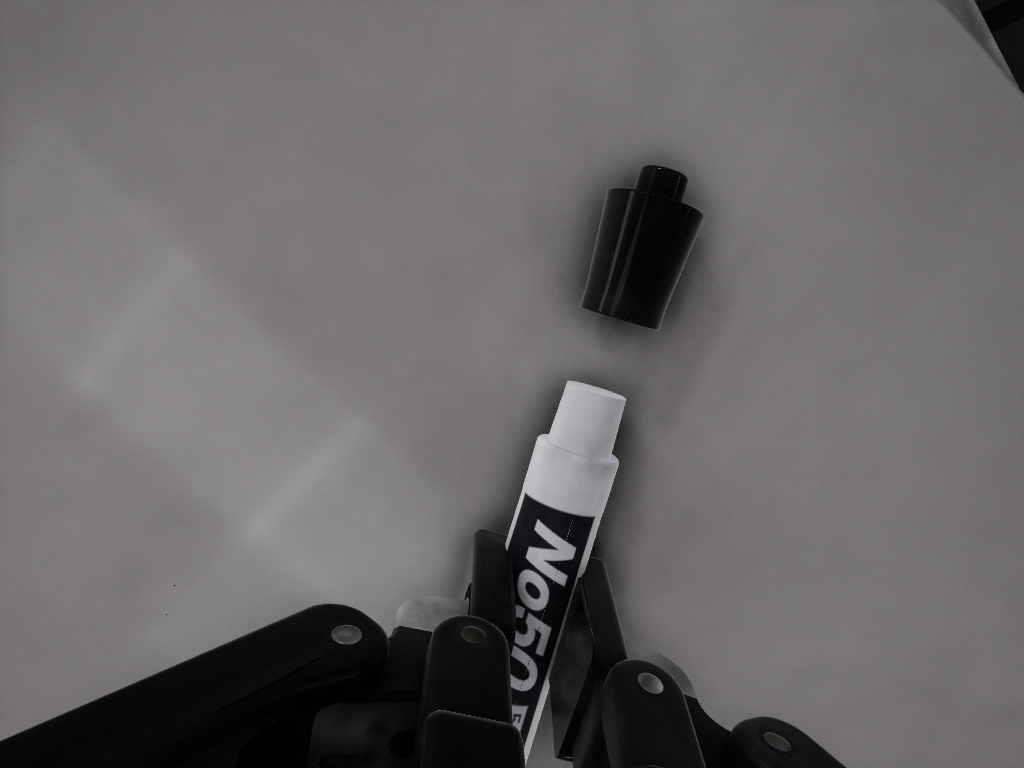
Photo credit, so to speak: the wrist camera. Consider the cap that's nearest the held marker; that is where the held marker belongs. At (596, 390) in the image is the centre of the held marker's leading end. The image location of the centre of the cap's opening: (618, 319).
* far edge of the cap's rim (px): (618, 319)
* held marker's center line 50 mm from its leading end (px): (525, 620)
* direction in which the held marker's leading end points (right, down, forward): [0.28, -0.95, -0.13]
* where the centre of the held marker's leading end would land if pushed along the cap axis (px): (619, 319)
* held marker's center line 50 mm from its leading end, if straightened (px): (524, 619)
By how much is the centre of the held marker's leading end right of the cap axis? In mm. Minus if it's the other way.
0.0
